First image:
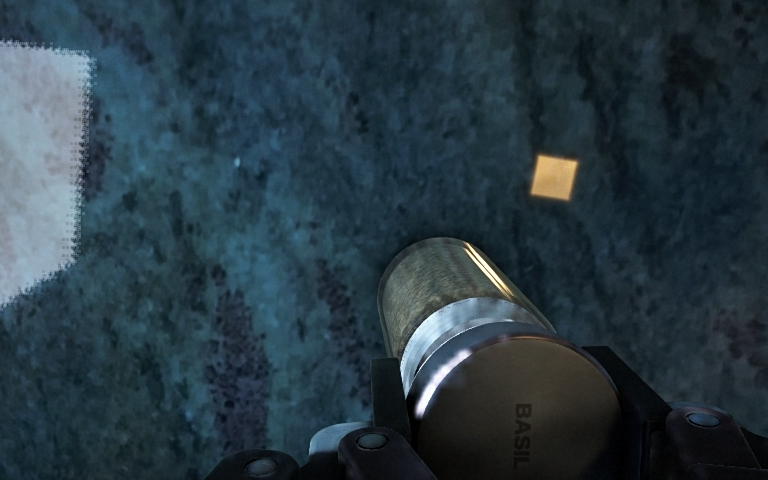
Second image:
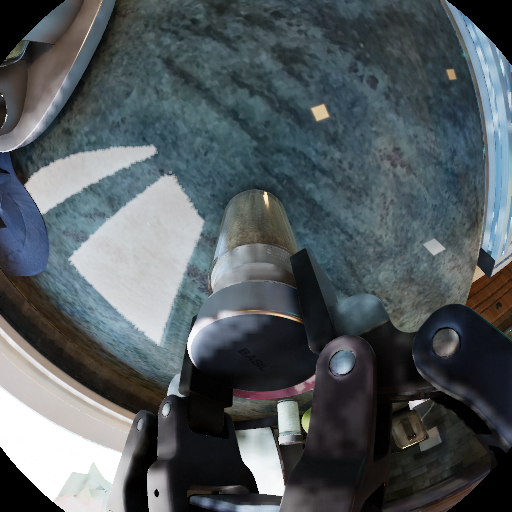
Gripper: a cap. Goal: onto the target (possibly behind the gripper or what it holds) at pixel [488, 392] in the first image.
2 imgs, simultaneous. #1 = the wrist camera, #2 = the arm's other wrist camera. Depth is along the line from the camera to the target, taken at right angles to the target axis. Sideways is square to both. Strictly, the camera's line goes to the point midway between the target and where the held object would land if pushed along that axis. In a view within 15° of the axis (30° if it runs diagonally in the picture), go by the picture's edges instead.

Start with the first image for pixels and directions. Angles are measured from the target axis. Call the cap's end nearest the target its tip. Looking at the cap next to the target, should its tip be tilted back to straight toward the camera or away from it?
Its tip should be tilted back toward the camera.
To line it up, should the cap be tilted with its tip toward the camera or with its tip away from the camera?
Tilt it 5° with its tip toward the camera.
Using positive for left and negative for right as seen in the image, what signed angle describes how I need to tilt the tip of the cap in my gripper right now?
-4°
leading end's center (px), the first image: [502, 421]
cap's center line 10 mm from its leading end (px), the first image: [515, 438]
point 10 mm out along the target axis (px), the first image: [497, 410]
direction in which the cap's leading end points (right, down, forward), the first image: [-0.09, -0.09, 0.99]
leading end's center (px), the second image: [259, 330]
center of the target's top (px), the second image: [257, 301]
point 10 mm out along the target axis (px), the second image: [258, 320]
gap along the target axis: 14.3 mm
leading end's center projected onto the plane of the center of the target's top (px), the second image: [258, 301]
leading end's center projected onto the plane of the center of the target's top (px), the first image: [489, 394]
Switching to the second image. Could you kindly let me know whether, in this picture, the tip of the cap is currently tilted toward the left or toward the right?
The tip is tilted toward the right.
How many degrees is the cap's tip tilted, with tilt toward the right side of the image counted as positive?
2°
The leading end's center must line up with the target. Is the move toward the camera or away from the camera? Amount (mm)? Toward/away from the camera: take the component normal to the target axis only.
toward, 0.3 mm
